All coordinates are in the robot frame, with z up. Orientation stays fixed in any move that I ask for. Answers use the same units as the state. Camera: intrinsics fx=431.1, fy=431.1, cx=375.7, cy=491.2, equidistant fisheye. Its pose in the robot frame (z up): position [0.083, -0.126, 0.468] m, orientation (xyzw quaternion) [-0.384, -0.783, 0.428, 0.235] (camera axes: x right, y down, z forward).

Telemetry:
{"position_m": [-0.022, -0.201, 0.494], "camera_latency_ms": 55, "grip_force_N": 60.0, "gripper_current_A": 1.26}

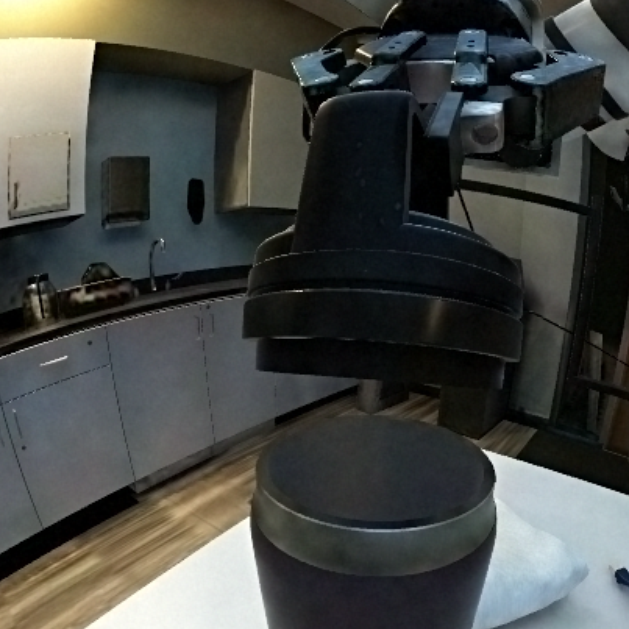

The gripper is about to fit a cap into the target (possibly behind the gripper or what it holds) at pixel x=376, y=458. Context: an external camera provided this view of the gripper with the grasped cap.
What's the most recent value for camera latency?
55 ms
